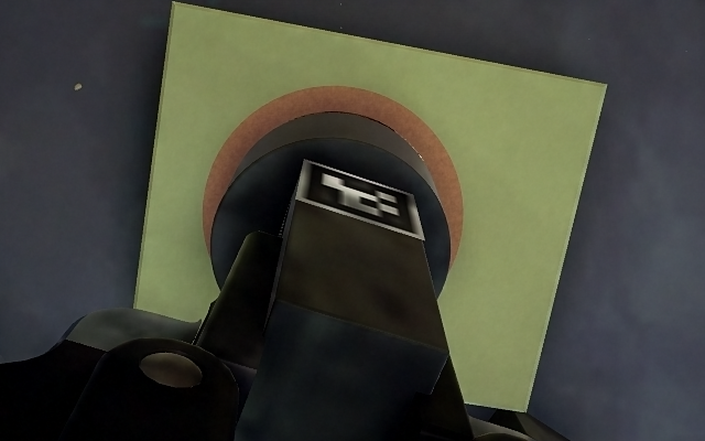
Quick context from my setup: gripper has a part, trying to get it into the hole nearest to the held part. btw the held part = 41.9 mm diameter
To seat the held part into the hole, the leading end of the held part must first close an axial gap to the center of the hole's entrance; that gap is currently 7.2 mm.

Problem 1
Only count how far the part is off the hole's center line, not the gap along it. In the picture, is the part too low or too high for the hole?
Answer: It's too high in the picture.
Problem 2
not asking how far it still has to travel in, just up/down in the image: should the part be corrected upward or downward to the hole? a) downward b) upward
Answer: a
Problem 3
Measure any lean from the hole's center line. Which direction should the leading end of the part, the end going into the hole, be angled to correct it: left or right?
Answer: left
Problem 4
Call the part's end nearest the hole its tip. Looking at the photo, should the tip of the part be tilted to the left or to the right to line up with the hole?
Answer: To the left.
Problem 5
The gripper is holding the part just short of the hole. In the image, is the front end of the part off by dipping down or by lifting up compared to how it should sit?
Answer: up
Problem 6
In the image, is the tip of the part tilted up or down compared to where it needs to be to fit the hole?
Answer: up
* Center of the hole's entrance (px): x=333, y=219
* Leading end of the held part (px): x=332, y=216
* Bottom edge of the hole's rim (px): x=334, y=320
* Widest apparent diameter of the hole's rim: 212 px
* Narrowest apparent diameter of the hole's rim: 207 px
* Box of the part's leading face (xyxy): [227, 112, 437, 309]
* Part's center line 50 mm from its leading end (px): x=323, y=355
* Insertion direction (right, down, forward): [-0.04, -0.20, 0.98]
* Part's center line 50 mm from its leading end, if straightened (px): x=338, y=291
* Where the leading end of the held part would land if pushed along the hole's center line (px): x=332, y=209
